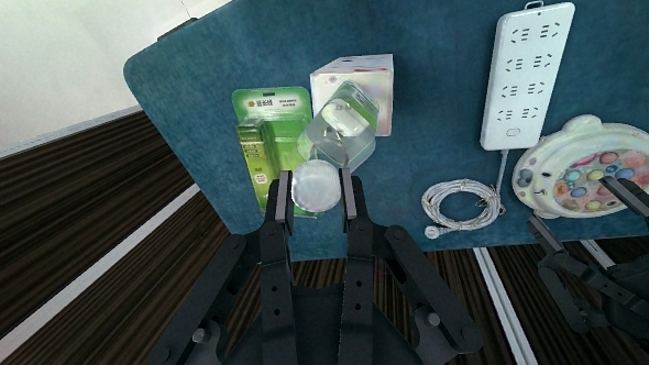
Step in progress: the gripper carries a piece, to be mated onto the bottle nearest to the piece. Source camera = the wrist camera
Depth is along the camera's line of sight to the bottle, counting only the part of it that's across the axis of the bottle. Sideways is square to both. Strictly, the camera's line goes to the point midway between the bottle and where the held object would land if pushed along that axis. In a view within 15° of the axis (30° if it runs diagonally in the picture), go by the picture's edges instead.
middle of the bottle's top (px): (329, 157)
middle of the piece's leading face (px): (316, 178)
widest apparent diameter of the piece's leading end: 46 px
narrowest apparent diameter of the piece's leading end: 37 px
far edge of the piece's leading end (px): (308, 195)
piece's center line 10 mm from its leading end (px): (316, 188)
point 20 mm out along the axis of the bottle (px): (323, 169)
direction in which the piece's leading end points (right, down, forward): [-0.06, -0.60, 0.80]
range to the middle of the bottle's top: 19.1 cm
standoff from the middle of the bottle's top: 32.1 mm
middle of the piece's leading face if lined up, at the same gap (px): (319, 178)
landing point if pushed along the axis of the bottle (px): (326, 157)
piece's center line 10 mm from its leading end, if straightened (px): (312, 186)
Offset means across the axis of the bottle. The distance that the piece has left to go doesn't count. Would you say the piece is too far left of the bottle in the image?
Yes
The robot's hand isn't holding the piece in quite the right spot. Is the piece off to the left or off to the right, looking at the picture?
It's off to the left.
